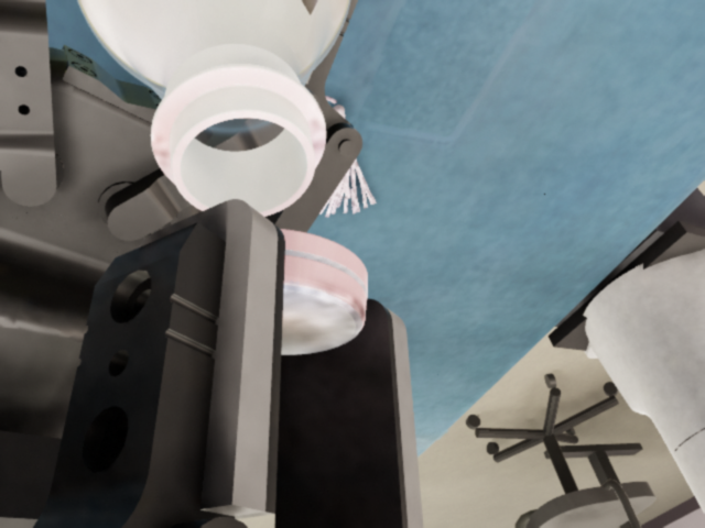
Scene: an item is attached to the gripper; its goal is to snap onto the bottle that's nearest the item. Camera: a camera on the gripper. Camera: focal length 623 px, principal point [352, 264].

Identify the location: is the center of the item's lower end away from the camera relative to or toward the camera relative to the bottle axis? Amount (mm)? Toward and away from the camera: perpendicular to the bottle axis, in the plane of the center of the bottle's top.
Away, 3.8 mm
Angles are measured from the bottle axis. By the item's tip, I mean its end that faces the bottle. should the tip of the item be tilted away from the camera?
yes
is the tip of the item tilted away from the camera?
no
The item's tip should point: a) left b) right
a
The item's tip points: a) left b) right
b
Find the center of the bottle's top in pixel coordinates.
[245, 170]
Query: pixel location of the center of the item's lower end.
[278, 275]
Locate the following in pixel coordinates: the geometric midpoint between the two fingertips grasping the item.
[281, 319]
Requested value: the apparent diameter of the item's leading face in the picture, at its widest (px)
181 px
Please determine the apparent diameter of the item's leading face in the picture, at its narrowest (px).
84 px
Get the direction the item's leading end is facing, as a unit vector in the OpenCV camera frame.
[0.02, -0.87, 0.49]
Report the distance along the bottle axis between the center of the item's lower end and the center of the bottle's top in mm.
21.3 mm
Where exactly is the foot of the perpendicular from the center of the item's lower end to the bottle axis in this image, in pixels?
[258, 262]
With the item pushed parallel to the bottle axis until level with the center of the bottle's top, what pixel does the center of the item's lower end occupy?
[263, 184]
